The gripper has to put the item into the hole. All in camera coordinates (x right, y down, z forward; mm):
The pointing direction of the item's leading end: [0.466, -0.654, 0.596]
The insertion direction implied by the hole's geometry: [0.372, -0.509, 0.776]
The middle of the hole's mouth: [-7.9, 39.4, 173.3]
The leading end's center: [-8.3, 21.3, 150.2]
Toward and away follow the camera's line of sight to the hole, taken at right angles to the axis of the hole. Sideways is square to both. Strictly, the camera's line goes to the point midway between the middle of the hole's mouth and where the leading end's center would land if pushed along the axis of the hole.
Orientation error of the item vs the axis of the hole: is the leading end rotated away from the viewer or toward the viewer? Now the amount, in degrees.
toward, 14 deg
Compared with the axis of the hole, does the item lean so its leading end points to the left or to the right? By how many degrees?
right, 1 deg
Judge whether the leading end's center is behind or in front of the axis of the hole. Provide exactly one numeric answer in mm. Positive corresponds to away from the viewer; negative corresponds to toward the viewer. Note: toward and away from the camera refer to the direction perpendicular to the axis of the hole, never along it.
-26.6
